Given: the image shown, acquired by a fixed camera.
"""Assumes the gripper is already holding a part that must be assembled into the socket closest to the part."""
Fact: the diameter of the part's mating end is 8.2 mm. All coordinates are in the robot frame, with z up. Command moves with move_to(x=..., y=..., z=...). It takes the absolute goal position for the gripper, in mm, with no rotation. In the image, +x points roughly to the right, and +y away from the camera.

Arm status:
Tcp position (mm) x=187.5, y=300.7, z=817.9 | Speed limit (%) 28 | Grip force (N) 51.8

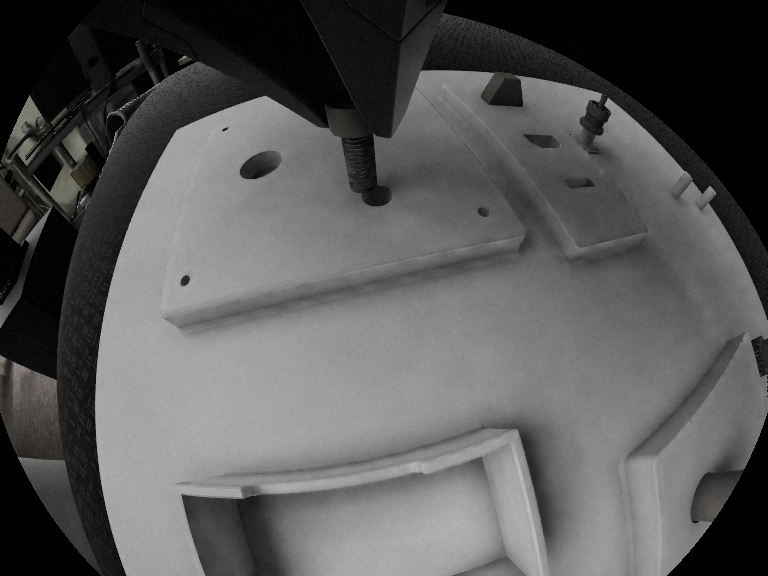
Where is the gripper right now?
x=187.5, y=300.7, z=817.9
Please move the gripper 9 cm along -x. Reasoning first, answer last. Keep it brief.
Now at x=187.5, y=300.7, z=817.9
Move by x=-90.0, y=0.0, z=0.0
x: 187.5 - 90.0 = 97.5
y: 300.7 + 0.0 = 300.7
z: 817.9 + 0.0 = 817.9
Answer: move_to(x=97.5, y=300.7, z=817.9)
